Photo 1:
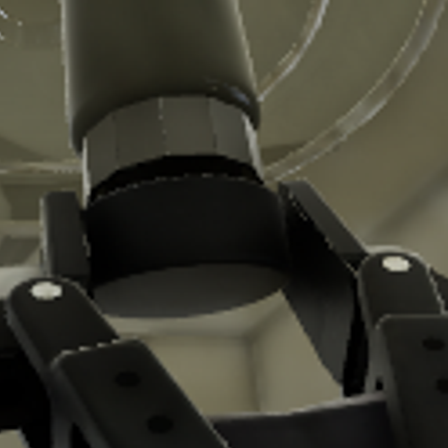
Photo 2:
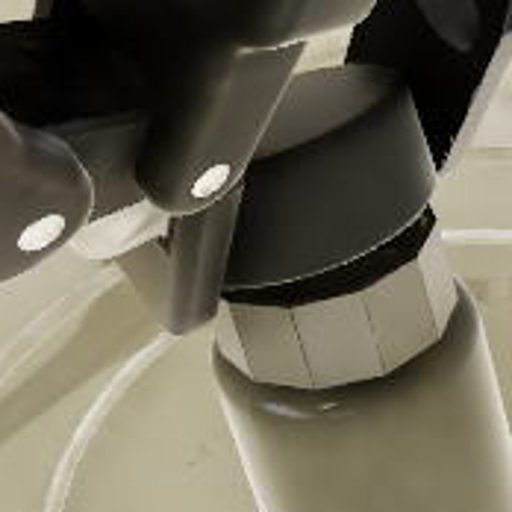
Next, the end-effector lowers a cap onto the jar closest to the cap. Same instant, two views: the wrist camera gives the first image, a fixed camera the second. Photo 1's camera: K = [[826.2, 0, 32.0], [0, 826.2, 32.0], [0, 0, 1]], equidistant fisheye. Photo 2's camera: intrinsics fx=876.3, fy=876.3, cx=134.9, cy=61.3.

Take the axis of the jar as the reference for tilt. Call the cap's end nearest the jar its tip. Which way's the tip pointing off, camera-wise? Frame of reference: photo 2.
Toward the camera.

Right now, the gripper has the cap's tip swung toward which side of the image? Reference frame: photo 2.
Right

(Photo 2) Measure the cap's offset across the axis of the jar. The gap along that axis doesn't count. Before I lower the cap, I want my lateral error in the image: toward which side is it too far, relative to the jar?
The left.
